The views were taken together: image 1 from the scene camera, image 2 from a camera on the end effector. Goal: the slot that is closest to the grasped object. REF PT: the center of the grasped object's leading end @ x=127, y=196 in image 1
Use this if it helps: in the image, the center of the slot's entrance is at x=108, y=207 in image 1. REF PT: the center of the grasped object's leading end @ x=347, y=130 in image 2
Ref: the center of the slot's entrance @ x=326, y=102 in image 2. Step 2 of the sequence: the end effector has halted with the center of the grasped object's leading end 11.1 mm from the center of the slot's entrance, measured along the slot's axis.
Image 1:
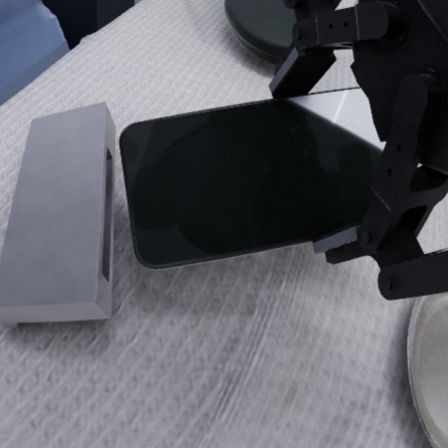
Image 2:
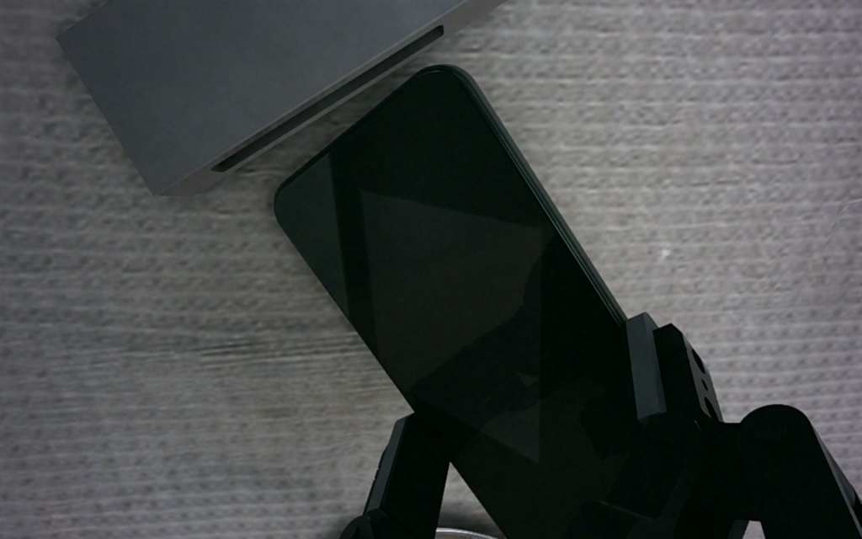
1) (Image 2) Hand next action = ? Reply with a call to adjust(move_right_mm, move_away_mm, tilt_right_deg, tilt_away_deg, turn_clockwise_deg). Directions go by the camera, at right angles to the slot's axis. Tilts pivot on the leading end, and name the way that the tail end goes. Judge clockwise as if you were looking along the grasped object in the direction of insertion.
adjust(-0.8, 4.9, -5, -4, 22)
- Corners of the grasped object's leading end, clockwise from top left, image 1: x=117, y=134, x=119, y=139, x=136, y=262, x=135, y=261
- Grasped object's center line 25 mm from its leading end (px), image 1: x=177, y=187
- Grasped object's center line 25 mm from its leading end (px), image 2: x=397, y=203
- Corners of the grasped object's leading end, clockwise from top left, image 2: x=268, y=192, x=429, y=60, x=438, y=58, x=282, y=186
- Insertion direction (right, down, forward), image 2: [-0.50, -0.86, -0.07]
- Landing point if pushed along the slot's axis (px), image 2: x=327, y=96
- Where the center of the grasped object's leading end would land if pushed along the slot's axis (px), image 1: x=105, y=200
